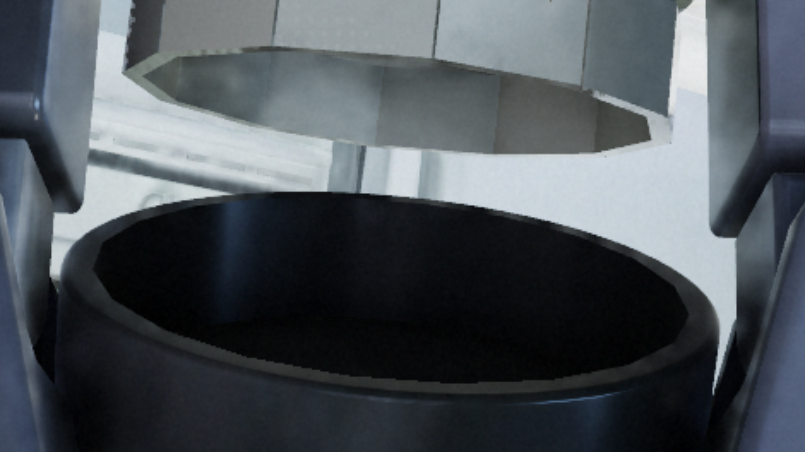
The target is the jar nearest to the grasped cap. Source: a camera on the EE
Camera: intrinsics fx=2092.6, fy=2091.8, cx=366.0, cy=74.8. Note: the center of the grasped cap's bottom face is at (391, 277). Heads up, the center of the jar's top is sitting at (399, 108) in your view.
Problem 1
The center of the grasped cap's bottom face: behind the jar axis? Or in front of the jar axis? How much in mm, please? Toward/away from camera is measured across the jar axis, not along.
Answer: In front, 1.9 mm
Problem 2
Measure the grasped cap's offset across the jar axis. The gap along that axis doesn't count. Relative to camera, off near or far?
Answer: Near
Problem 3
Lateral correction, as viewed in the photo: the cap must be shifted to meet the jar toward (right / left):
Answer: Left
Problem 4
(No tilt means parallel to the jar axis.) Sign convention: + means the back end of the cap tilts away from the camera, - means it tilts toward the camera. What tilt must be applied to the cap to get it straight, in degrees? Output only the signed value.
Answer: -22
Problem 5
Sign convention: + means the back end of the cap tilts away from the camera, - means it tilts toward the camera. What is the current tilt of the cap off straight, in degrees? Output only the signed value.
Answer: +22
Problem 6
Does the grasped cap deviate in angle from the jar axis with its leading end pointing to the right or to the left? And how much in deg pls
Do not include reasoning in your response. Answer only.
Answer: Left, 1°
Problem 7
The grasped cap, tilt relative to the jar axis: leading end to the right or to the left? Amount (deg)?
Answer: Left, 1°
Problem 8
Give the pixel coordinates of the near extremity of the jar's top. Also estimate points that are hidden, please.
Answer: (404, 55)
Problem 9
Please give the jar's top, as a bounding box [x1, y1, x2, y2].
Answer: [126, 46, 671, 158]
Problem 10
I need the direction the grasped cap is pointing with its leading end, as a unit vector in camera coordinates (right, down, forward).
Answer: [0.08, -0.98, -0.20]
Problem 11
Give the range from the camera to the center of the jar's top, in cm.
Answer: 14.6 cm
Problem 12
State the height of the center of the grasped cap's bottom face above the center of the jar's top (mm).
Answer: 12.0 mm
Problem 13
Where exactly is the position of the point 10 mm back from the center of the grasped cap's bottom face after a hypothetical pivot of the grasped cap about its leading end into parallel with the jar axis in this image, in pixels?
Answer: (374, 426)
